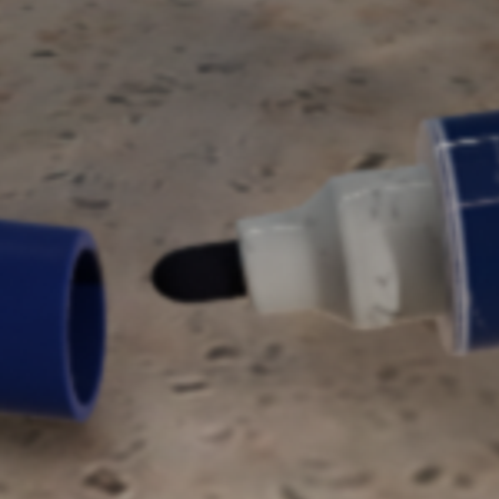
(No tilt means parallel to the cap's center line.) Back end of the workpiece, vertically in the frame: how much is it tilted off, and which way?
13°, up

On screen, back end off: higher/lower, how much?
Higher, 13°

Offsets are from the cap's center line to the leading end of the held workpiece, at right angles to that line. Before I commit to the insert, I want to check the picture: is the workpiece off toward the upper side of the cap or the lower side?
It's off toward the upper side in the picture.

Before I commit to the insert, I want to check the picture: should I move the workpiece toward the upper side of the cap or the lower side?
Move it toward the lower side in the picture.

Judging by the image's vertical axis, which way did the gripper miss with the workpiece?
Up
